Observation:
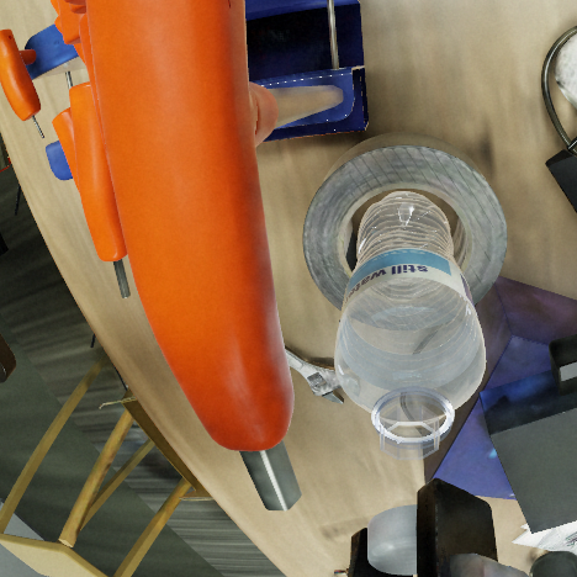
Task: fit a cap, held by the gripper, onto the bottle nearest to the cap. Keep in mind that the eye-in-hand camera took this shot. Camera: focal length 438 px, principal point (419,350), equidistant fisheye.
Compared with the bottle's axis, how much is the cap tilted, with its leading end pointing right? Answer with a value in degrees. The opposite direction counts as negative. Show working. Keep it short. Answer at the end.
Leading end at (412,526)
10 mm back along its center line: (416,556)
If it were straight, that would be at (413,556)
The difference has a component of 2.6 px right
At about 3.58 px/mm, that's 2.6 / 3.58 = 0.7 mm
Its rear end leans asin(0.7 / 10) = 4° that way, so its leading end points left
=> -4
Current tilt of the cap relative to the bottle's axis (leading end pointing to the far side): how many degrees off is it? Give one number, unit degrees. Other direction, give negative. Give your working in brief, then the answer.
Leading end at (412,526)
10 mm back along its center line: (416,556)
If it were straight, that would be at (413,556)
The difference has a component of 0.6 px to the far side
At about 1.45 px/mm, that's 0.6 / 1.45 = 0.4 mm
Its rear end leans asin(0.4 / 10) = 2° that way, so its leading end points to the near side
=> -2
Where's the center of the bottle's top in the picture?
(409,442)
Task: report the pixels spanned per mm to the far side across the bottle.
1.9
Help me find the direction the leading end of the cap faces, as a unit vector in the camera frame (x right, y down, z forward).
[-0.11, -0.65, 0.75]
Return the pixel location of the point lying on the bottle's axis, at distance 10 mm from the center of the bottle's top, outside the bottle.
(409,465)
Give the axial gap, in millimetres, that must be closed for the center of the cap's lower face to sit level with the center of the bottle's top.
32.7 mm
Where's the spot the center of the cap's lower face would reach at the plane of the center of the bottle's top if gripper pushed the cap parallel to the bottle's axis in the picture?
(409,442)
